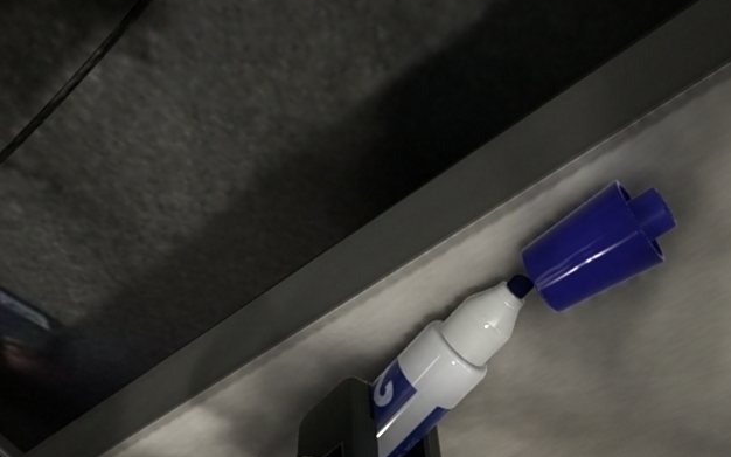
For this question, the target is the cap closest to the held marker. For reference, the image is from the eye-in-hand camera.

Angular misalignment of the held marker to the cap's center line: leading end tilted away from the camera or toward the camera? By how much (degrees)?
Away, 5°
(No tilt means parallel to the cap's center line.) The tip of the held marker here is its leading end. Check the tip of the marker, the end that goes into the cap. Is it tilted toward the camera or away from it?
Away from it
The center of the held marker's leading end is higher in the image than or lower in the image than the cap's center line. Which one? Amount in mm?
Higher, 2 mm
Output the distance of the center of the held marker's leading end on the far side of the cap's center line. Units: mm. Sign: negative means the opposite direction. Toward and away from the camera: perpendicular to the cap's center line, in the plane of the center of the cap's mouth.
2
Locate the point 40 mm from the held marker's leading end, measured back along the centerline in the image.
[409, 400]
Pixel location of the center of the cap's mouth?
[541, 280]
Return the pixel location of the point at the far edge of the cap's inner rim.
[548, 276]
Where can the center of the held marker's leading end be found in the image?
[529, 277]
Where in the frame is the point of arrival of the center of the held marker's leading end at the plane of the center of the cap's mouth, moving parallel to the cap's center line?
[539, 271]
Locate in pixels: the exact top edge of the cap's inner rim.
[525, 253]
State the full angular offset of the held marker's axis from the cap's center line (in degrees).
15°
